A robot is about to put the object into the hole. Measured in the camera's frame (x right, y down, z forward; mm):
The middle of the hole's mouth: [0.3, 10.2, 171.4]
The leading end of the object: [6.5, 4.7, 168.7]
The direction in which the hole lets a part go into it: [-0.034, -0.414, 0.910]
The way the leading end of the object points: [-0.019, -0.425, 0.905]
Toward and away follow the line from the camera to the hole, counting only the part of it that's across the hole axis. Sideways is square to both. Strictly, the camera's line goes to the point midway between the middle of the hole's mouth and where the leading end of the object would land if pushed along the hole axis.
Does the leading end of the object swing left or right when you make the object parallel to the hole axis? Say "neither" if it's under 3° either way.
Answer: neither
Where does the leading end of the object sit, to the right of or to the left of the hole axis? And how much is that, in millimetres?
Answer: 6.8 mm right
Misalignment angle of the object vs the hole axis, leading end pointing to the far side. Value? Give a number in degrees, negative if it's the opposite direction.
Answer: -1
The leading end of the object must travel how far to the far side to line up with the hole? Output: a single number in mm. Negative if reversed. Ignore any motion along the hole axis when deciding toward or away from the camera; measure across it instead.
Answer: 5.4
